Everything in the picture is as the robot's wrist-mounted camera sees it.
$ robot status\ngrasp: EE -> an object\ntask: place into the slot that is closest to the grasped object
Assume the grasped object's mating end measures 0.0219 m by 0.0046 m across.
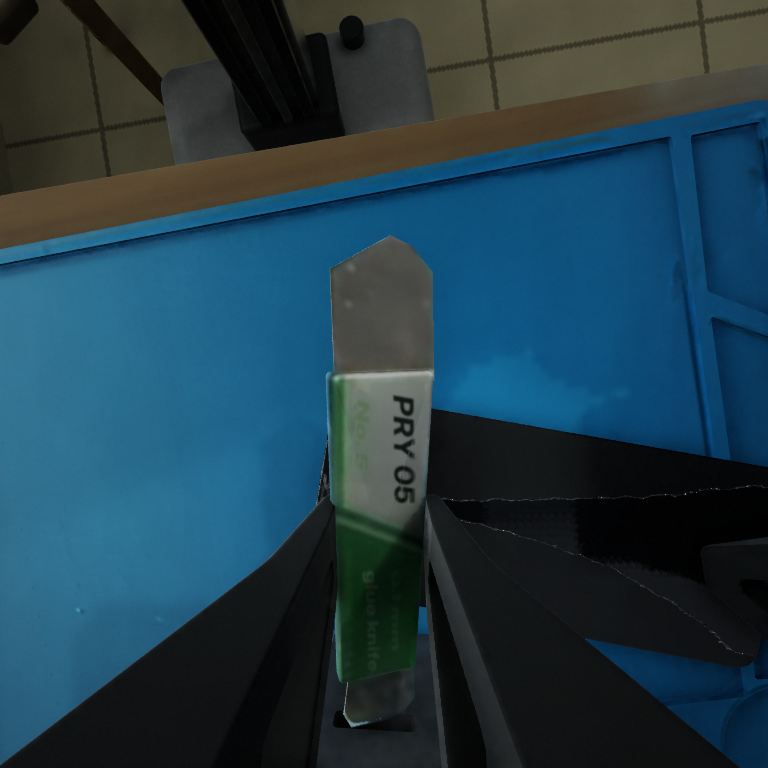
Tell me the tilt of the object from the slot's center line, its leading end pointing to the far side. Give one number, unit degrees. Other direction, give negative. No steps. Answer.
14

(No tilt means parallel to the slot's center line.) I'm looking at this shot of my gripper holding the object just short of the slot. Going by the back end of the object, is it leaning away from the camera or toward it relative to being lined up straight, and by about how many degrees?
Toward the camera, 14°

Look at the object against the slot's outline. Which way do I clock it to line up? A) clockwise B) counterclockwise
A

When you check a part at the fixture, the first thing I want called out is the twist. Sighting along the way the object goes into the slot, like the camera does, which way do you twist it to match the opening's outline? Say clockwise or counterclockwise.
clockwise

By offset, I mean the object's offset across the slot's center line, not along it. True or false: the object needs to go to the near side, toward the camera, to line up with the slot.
False

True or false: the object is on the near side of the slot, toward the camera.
True

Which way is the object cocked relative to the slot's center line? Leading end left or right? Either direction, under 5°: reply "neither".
neither

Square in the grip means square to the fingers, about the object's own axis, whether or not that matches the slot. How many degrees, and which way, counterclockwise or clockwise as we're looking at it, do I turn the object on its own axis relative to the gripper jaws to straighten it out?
19 degrees clockwise
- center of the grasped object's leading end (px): (377, 722)
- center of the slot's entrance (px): (376, 720)
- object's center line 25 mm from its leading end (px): (379, 650)
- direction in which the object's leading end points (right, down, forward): [-0.02, 0.96, 0.30]
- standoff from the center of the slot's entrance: 1.0 mm
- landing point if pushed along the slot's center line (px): (377, 726)
